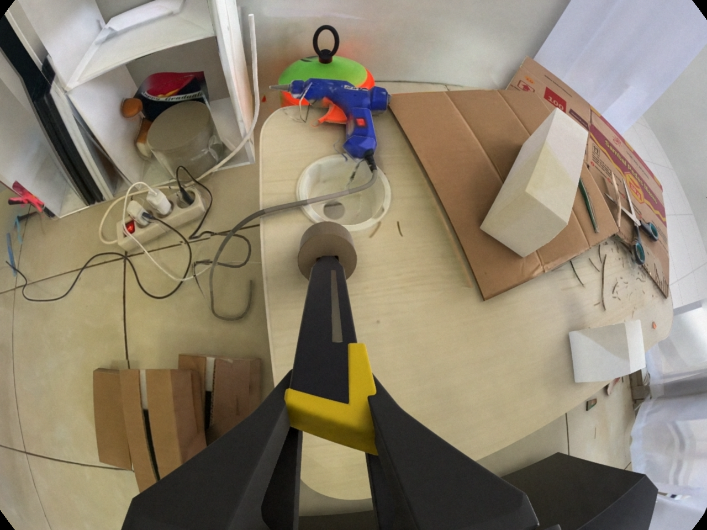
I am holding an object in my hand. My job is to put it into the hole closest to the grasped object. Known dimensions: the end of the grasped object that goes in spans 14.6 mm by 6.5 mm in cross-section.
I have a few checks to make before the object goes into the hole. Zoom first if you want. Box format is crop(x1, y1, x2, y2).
crop(290, 220, 390, 320)
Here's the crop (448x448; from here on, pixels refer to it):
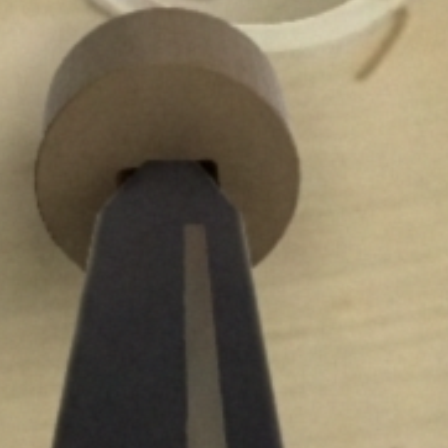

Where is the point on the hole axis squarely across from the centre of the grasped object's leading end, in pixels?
(168, 189)

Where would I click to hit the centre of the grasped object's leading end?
(170, 167)

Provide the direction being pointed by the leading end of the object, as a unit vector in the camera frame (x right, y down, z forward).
[-0.08, -0.37, 0.92]

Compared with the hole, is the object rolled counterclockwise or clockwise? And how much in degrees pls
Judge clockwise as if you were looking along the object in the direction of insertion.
Clockwise, 7 degrees

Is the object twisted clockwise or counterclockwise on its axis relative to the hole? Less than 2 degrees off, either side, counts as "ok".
Clockwise

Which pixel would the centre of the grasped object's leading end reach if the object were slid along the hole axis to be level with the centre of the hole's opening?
(170, 163)

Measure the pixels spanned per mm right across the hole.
6.7

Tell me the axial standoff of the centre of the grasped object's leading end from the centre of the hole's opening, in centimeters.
0.14 cm

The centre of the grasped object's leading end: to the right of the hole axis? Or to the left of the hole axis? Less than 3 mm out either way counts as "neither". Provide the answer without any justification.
neither

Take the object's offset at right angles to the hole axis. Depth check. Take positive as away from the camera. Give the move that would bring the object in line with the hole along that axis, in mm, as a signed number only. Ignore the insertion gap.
+3.6

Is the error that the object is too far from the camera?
No

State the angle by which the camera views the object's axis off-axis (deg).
21 degrees

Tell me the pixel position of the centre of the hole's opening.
(167, 185)

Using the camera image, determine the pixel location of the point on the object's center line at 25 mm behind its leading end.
(169, 235)

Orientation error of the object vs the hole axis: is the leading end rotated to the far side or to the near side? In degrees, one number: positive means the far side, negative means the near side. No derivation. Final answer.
+5

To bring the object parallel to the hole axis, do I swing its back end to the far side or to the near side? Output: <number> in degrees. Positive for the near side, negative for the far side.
-5
